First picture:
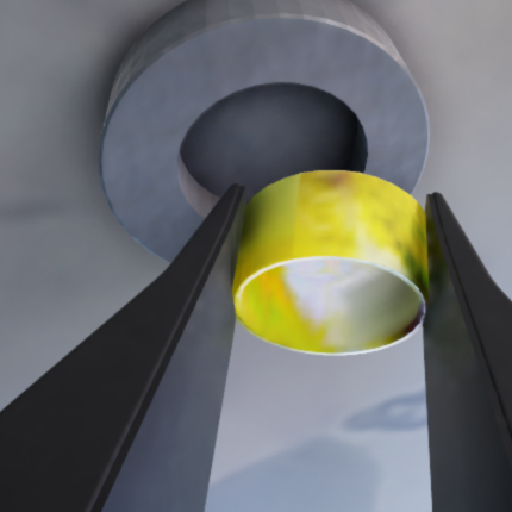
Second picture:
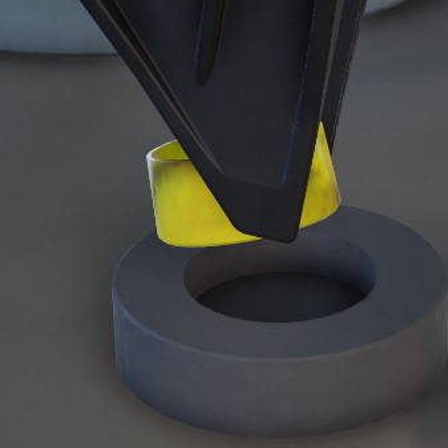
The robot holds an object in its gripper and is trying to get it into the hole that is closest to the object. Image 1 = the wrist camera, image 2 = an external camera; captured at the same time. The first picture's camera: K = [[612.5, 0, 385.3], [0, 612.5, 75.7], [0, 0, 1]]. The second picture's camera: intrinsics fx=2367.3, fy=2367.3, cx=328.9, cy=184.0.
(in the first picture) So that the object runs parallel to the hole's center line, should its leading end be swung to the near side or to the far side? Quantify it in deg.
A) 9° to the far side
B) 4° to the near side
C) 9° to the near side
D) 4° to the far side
A

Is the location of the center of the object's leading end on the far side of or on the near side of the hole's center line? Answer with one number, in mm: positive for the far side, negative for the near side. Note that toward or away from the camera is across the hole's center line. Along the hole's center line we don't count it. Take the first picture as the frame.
6

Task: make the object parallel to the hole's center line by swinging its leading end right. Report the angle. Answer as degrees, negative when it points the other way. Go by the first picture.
-15

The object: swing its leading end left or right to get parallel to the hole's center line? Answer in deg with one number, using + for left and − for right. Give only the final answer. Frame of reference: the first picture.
15
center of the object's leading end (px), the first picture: (336, 228)
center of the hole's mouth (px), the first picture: (276, 164)
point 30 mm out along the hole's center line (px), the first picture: (293, 264)
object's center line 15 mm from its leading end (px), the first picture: (331, 296)
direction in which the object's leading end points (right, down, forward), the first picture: [0.00, -0.65, 0.76]
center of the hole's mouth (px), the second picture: (280, 274)
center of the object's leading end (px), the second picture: (250, 222)
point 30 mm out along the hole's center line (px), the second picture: (277, 147)
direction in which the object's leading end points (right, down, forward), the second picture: [0.18, 0.96, 0.19]
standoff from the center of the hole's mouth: 18 mm
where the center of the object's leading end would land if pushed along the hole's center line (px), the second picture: (252, 296)
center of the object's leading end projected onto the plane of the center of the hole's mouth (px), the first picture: (321, 175)
